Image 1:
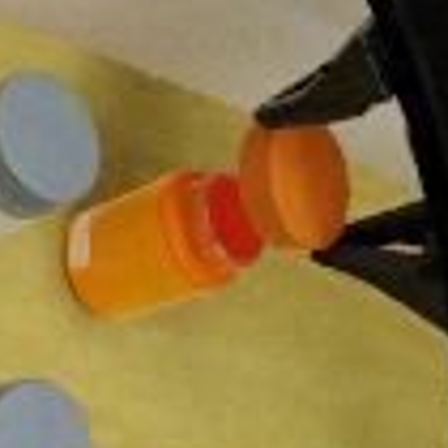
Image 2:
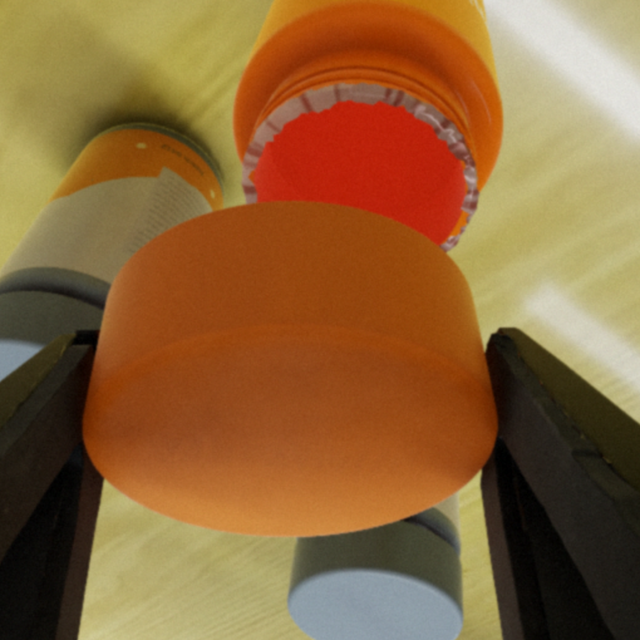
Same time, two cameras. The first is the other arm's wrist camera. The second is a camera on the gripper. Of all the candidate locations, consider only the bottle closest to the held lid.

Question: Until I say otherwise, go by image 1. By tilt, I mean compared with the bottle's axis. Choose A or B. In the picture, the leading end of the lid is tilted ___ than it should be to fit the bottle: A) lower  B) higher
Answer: B

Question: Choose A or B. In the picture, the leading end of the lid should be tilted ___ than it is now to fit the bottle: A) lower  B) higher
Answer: A

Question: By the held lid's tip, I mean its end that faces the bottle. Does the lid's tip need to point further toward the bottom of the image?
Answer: Yes

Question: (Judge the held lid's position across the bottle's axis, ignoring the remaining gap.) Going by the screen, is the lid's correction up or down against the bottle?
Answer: The correction is down on the screen.

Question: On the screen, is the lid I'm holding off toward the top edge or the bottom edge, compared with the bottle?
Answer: top

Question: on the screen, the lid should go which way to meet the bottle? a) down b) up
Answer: a

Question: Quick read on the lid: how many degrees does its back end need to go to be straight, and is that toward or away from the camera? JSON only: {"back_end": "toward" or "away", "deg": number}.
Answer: {"back_end": "away", "deg": 5.8}

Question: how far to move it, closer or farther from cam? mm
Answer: farther, 3 mm

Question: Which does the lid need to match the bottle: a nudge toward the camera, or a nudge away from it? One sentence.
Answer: It needs a nudge away from the camera.
